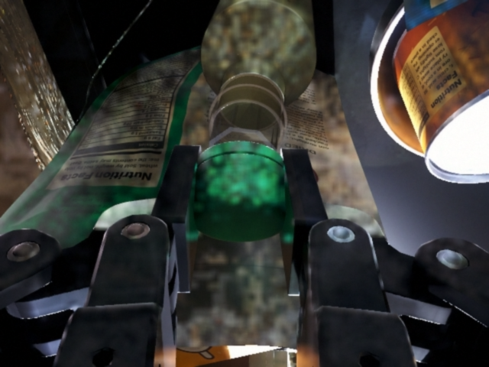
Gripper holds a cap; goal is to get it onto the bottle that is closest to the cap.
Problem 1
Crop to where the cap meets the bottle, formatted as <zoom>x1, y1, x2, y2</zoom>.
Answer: <zoom>150, 100, 310, 260</zoom>
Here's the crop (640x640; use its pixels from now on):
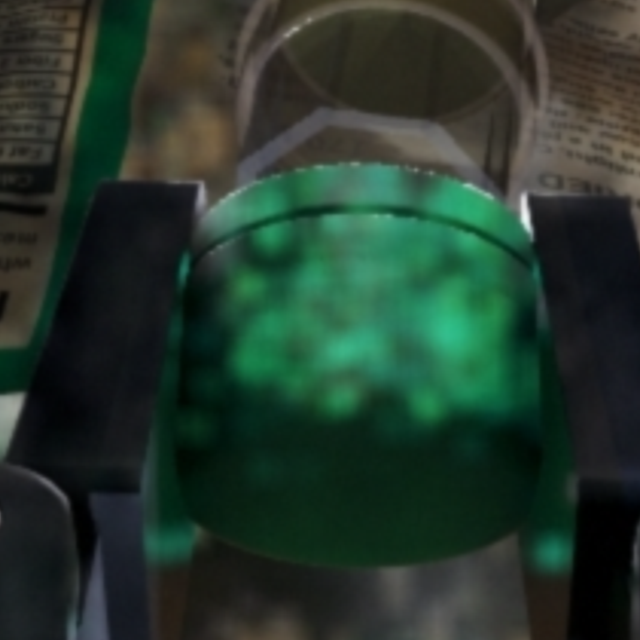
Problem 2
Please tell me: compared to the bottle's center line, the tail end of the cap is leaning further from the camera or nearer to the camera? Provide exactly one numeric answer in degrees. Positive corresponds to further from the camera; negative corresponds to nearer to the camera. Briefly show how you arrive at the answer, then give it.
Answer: Leading end at (362, 271)
10 mm back along its center line: (360, 395)
If it were straight, that would be at (346, 366)
The difference has a component of 31.6 px further from the camera
At about 11.0 px/mm, that's 31.6 / 11.0 = 2.9 mm
Its tail end leans asin(2.9 / 10) = 17° that way, so its leading end points nearer to the camera
So: +17
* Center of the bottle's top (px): (367, 226)
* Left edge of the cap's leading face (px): (183, 259)
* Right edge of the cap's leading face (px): (538, 282)
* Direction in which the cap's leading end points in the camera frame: [0.01, -0.85, 0.52]
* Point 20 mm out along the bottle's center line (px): (335, 419)
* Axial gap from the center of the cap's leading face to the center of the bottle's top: 5.1 mm
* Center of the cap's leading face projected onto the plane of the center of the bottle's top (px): (369, 227)
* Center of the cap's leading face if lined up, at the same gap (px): (360, 270)
